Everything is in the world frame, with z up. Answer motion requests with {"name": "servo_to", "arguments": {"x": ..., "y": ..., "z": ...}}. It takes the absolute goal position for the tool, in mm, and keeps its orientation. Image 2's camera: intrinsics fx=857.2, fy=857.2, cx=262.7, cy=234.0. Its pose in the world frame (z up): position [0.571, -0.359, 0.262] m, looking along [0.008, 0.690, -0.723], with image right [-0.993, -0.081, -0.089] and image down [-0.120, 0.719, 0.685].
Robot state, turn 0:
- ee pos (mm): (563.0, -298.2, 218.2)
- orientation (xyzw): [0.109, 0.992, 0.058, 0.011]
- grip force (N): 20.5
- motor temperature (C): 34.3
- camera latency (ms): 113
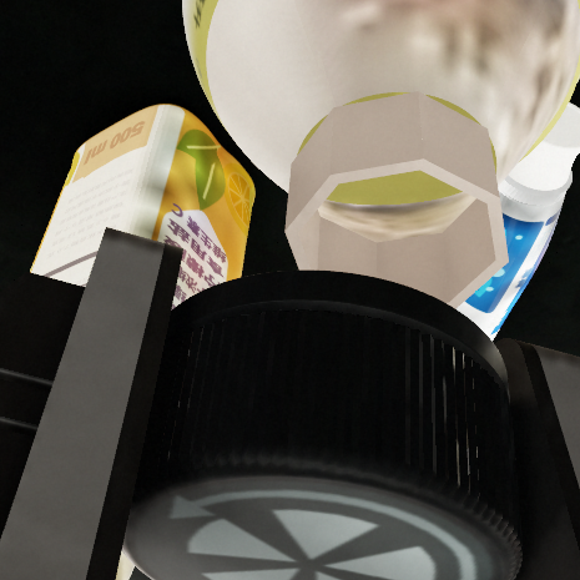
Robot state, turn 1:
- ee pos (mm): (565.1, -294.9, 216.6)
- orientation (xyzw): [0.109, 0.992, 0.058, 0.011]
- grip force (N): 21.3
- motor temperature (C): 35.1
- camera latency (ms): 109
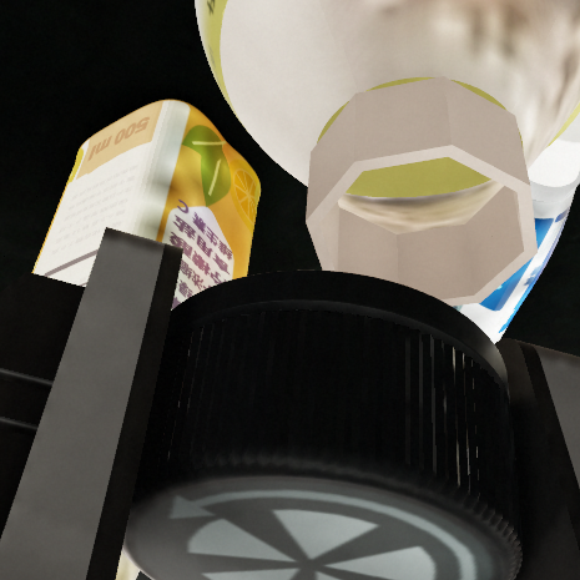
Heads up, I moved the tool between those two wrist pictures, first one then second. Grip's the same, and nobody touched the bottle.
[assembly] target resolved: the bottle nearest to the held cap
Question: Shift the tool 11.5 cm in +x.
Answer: {"name": "servo_to", "arguments": {"x": 680.1, "y": -294.9, "z": 216.6}}

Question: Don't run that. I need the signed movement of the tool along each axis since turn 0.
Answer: (2.1, 3.3, -1.6)

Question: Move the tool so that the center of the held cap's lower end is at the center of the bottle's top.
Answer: {"name": "servo_to", "arguments": {"x": 554.6, "y": -292.1, "z": 192.9}}
